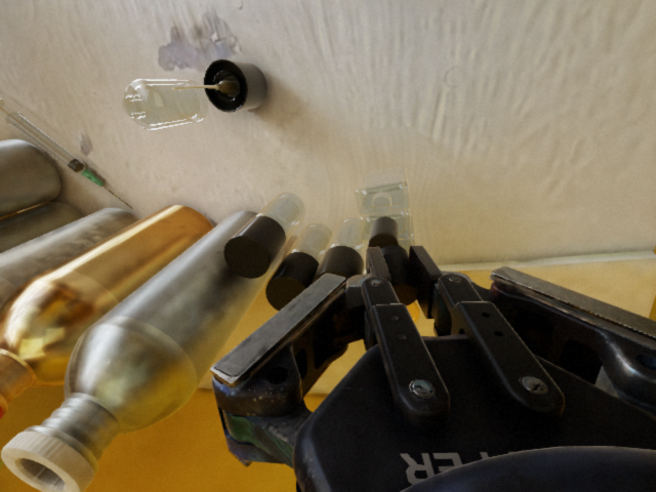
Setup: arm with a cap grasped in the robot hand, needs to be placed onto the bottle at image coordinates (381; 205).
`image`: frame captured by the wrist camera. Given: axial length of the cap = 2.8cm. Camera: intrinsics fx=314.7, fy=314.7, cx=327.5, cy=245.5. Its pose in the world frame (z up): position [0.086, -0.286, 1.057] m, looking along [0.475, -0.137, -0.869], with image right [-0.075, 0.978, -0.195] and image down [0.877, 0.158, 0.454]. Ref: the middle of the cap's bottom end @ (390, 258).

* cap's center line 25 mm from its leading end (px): (398, 292)
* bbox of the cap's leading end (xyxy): [373, 245, 408, 269]
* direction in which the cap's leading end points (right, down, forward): [-0.01, -0.68, 0.74]
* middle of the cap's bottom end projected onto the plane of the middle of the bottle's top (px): (392, 230)

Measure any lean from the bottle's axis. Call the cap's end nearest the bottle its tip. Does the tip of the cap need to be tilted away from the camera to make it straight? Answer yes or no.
yes

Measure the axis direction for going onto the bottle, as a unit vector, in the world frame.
[0.00, 0.00, -1.00]

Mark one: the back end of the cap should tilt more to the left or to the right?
left

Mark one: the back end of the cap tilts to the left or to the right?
right

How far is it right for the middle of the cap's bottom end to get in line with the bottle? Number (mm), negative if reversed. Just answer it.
-8.3

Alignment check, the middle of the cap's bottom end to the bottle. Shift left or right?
left

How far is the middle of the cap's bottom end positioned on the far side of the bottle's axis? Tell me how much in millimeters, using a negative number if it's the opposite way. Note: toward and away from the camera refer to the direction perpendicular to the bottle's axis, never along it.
16.7

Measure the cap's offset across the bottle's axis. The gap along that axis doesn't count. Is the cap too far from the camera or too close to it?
Too far from the camera, by 16.7 mm.

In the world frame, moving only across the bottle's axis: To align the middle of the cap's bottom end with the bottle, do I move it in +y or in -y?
-y
